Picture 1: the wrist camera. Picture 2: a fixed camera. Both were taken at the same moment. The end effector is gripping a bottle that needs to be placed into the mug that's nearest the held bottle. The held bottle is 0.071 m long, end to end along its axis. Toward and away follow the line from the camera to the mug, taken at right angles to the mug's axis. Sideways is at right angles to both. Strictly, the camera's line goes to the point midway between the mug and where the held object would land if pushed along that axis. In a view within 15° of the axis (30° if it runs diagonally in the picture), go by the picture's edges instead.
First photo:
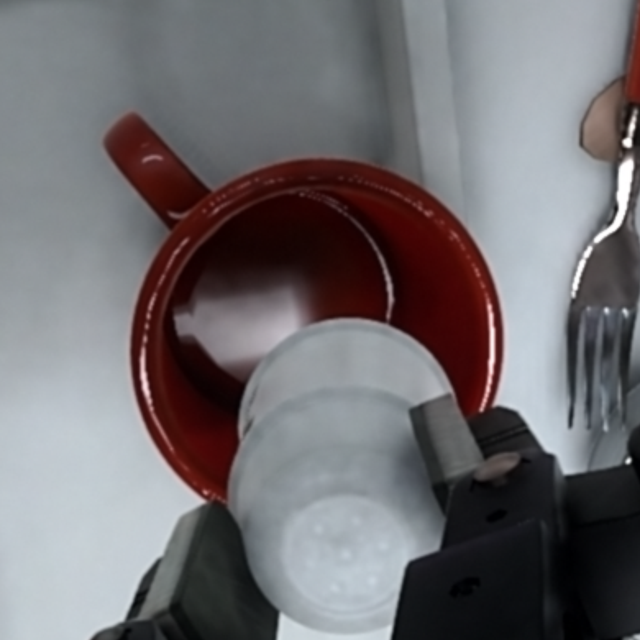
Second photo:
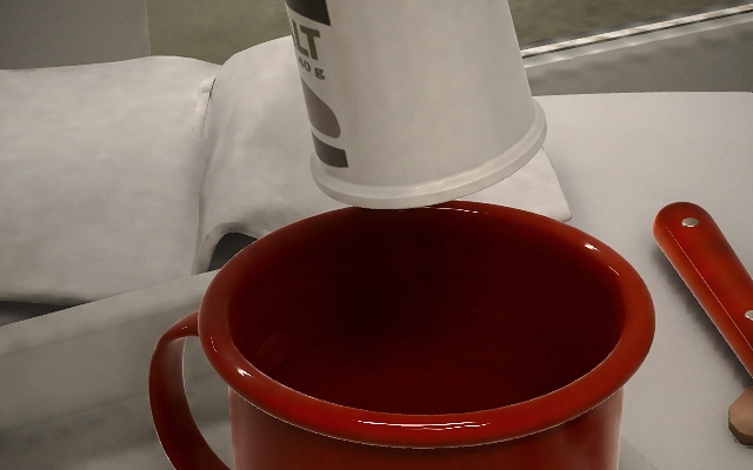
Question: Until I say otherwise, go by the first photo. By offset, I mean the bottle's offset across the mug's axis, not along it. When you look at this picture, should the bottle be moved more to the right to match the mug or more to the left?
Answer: right
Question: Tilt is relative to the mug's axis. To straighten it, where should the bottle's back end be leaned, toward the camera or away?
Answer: It should be leaned away from the camera.
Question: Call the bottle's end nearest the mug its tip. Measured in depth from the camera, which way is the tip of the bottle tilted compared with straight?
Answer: Away from the camera
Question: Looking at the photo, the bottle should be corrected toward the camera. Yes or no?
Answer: Yes
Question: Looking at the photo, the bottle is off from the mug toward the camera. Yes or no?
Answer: No
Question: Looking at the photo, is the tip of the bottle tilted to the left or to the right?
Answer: To the right.
